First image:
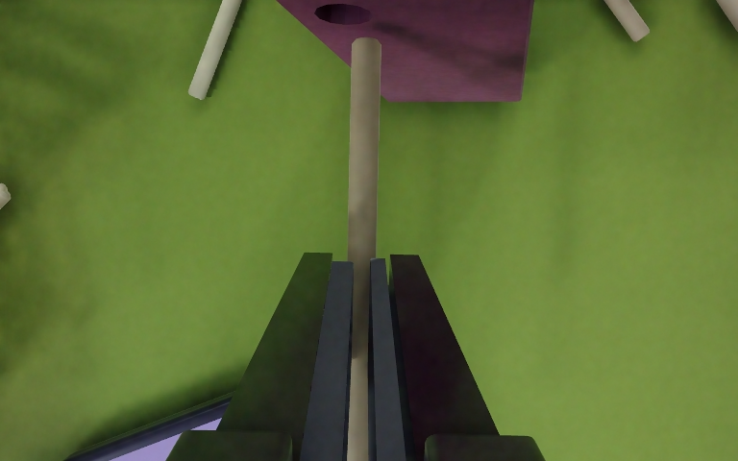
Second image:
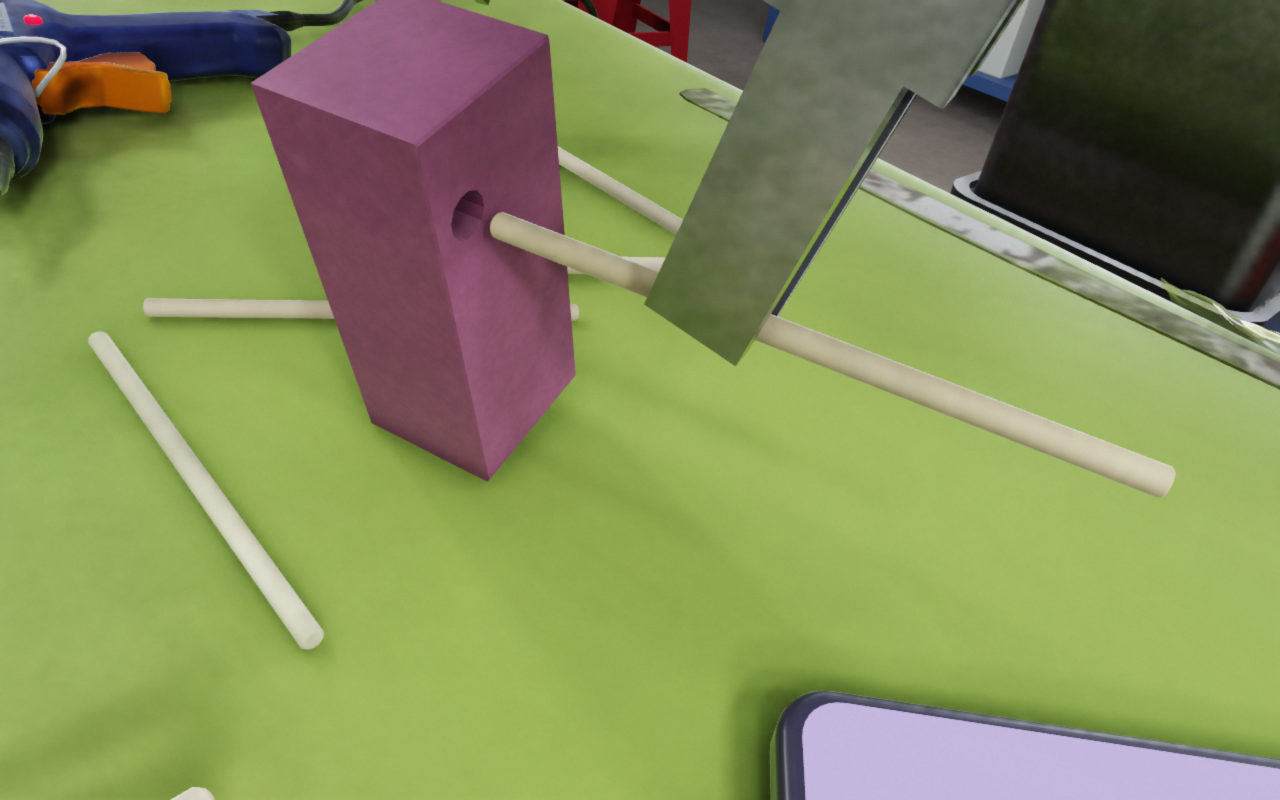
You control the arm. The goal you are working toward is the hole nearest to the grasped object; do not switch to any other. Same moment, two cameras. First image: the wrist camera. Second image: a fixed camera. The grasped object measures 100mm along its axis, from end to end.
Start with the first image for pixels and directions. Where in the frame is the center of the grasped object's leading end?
(366, 40)
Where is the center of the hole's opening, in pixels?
(343, 14)
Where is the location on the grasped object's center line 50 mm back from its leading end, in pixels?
(358, 387)
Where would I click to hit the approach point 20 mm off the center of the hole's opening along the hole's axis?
(337, 160)
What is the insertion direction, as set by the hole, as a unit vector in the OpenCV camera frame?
[0.05, -1.00, -0.05]
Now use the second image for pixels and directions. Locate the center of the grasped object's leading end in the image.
(496, 224)
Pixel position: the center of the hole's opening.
(468, 215)
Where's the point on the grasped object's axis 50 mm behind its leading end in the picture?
(795, 339)
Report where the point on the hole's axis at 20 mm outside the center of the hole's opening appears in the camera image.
(579, 260)
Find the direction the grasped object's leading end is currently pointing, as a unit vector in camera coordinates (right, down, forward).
[-0.88, -0.38, 0.30]
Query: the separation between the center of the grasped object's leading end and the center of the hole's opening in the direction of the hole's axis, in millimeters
2.9 mm
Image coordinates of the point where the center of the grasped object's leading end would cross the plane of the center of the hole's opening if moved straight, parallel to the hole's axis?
(480, 218)
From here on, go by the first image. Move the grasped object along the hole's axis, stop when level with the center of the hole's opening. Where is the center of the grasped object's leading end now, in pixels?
(367, 19)
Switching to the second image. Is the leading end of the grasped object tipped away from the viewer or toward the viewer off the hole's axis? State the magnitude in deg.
Toward, 1 deg
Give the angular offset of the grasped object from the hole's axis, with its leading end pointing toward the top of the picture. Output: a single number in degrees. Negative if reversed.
0
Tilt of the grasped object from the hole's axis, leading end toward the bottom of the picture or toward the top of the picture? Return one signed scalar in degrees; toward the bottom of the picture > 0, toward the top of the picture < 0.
0
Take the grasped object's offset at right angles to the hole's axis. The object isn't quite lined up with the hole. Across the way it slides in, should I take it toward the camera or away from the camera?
toward
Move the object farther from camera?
No
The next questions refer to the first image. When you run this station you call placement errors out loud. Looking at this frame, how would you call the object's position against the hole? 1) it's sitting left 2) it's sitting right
2
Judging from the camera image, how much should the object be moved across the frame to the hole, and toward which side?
3.4 mm toward the left
